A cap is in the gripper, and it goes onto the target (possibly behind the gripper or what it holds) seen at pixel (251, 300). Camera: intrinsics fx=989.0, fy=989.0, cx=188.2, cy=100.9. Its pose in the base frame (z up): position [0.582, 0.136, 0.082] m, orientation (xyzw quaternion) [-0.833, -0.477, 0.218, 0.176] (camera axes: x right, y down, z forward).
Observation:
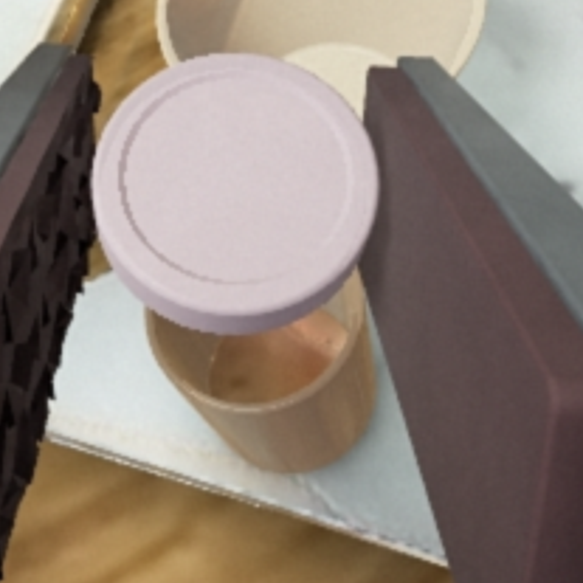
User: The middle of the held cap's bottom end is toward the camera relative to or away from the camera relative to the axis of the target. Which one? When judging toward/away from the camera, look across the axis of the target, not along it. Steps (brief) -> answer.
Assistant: Lower end at (232, 200), target at (251, 300)
Gap along the axis ≈ 14.1 mm
Pushed straight on, it lands at (255, 260)
Its miss has a component of 35.3 px away from the camera
Scale that way ≈ 9.79 px/mm
Offset = 35.3 / 9.79 = 3.6 mm
Final answer: away

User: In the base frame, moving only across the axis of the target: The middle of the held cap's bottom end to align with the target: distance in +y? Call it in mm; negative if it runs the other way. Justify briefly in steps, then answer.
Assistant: Move right ≈ -1.8 mm, along [0.15, 0.99, 0.00]
Move away from the camera ≈ -3.6 mm, along [-0.99, 0.15, 0.00]
y: -1.8 × 0.99 + -3.6 × 0.15 = -2.3 mm
Final answer: -2.3

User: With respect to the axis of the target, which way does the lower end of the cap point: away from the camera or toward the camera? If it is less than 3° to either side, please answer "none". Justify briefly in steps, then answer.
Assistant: Lower end at (232, 200)
10 mm back along its center line: (237, 148)
If it were straight, that would be at (212, 146)
The difference has a component of 10.7 px toward the camera
At about 11.35 px/mm, that's 10.7 / 11.35 = 0.9 mm
Its rear end leans asin(0.9 / 10) = 5° that way, so its lower end points away from the camera
Final answer: away

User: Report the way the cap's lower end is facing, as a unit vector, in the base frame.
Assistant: [-0.12, -0.16, -0.98]

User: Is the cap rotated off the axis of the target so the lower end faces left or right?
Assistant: left

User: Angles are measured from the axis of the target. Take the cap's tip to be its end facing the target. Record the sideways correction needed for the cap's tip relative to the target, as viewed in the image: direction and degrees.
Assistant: Right, 10°

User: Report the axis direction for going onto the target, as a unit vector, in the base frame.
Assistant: [0.00, 0.00, -1.00]
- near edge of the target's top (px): (293, 407)
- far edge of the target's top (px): (214, 206)
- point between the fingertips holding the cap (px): (230, 153)
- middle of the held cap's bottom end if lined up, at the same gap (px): (227, 244)
